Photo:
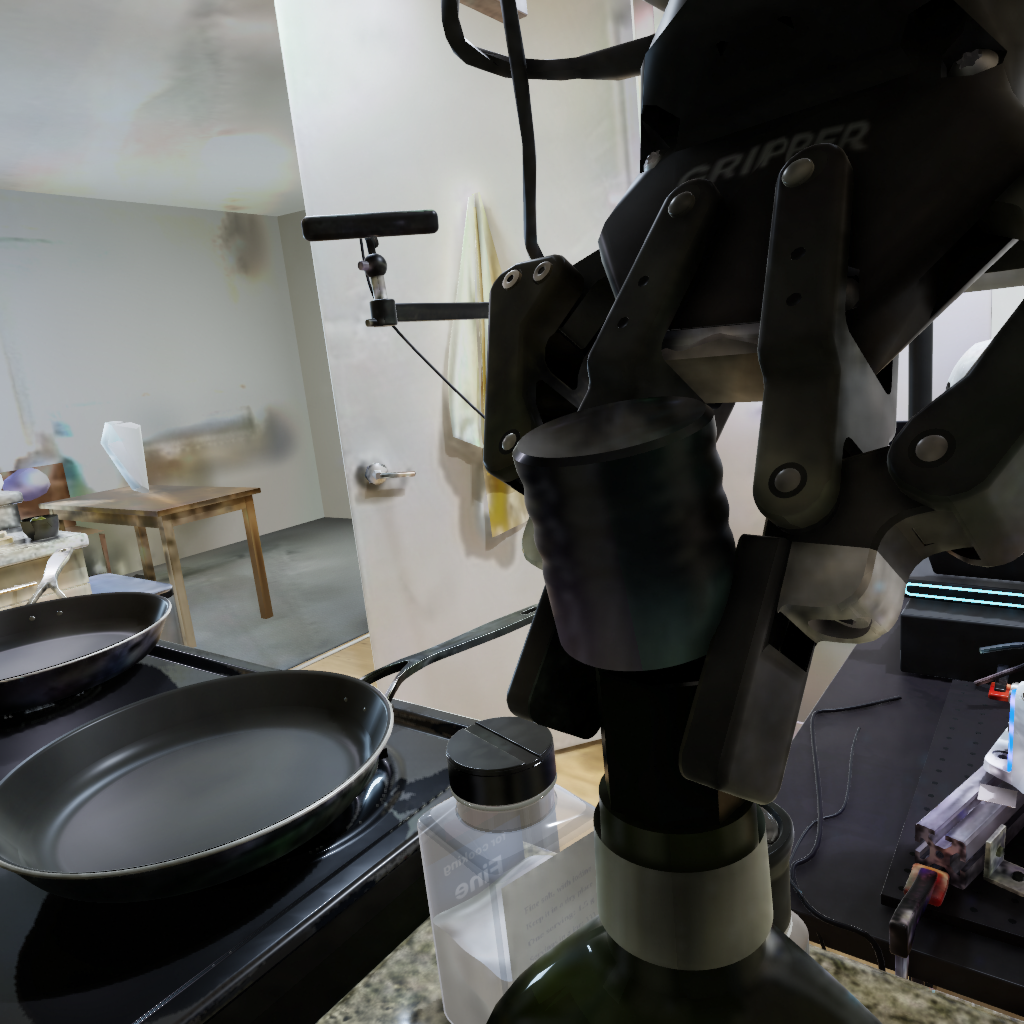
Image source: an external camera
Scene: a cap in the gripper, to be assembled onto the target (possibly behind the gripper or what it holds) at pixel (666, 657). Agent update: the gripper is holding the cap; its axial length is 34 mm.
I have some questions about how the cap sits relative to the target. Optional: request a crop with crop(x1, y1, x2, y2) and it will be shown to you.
crop(420, 330, 850, 760)
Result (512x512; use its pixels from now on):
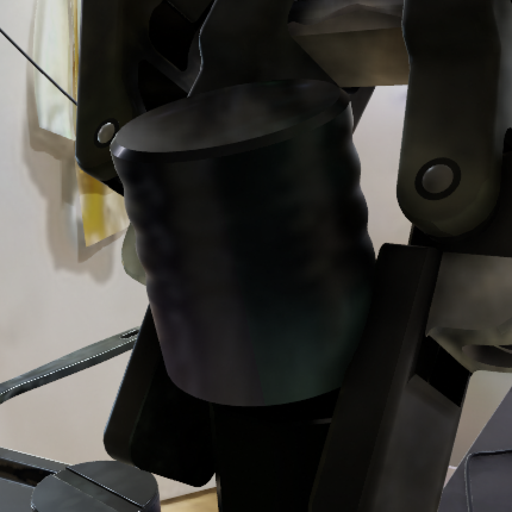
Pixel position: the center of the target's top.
(293, 390)
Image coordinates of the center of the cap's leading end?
(273, 343)
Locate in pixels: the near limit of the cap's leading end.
(278, 404)
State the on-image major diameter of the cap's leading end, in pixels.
223 px
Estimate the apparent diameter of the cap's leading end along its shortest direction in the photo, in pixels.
109 px
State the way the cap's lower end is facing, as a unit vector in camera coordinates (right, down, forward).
[0.24, 0.92, 0.32]
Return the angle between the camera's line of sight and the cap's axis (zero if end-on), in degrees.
61°
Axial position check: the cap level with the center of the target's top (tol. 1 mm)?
no
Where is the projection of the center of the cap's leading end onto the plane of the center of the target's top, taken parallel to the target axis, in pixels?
(277, 401)
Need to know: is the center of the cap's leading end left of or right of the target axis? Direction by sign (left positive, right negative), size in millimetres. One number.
2
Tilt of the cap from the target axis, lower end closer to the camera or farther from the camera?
farther
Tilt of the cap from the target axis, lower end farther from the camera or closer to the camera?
farther
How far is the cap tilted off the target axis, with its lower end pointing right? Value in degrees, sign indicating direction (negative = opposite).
6
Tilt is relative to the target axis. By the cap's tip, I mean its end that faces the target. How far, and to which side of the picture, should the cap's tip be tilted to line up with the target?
6° to the left
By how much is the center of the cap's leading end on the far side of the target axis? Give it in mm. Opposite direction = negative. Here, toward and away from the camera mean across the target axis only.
-4
